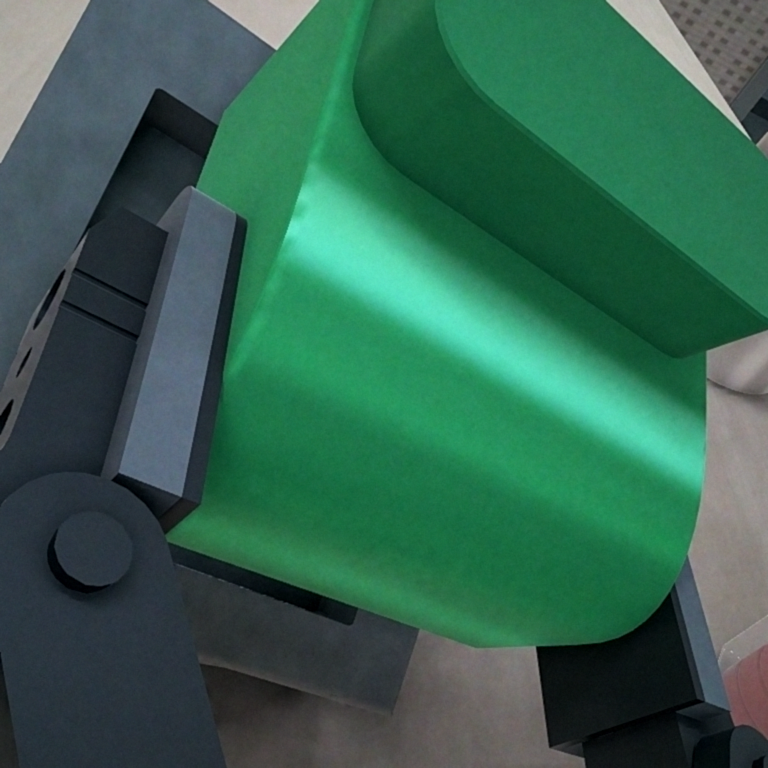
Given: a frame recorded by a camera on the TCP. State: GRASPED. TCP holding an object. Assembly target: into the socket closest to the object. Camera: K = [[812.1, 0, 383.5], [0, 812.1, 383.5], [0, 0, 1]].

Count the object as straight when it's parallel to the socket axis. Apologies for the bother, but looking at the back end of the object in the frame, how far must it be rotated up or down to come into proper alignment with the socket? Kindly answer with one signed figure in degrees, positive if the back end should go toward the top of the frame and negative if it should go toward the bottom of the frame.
-11°
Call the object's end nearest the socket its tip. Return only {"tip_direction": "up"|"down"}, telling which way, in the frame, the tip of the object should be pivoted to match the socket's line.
{"tip_direction": "up"}
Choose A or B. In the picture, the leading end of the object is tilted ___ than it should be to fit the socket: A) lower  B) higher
A
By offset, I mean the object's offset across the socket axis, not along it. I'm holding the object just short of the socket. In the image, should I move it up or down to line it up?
up
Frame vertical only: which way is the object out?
Toward the bottom
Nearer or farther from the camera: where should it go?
nearer
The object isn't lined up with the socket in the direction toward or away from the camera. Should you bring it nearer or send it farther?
Nearer
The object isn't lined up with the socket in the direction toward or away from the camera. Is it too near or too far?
Too far
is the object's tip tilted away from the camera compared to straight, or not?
no
